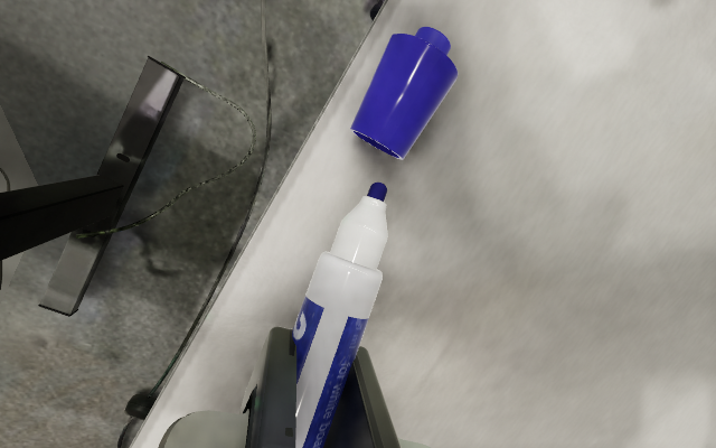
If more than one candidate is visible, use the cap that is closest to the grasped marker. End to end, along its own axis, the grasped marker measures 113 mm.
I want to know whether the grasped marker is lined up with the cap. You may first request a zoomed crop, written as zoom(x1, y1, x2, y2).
zoom(310, 50, 540, 280)
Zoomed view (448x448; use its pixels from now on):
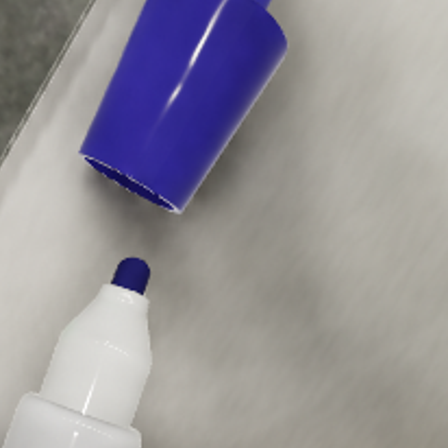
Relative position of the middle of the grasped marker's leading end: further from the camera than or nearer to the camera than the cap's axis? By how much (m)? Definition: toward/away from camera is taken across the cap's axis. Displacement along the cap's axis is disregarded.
Can't tell exactly from this view: probably between 0.008 m nearer and 0.004 m further. I'd look again from closer, or from another side.
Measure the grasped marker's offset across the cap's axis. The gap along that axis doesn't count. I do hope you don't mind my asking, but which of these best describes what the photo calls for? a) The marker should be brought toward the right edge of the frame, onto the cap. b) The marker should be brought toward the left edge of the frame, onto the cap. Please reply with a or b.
b
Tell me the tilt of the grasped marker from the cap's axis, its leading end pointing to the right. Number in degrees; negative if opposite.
-9.3
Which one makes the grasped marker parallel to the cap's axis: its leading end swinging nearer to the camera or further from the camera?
nearer
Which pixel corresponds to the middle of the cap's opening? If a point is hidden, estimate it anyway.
(129, 184)
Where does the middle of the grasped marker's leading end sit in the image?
(138, 259)
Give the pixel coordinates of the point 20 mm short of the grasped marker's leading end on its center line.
(88, 399)
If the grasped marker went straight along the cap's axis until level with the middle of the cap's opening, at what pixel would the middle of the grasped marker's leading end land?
(167, 207)
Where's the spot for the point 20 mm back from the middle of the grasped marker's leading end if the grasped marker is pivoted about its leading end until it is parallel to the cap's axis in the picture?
(67, 385)
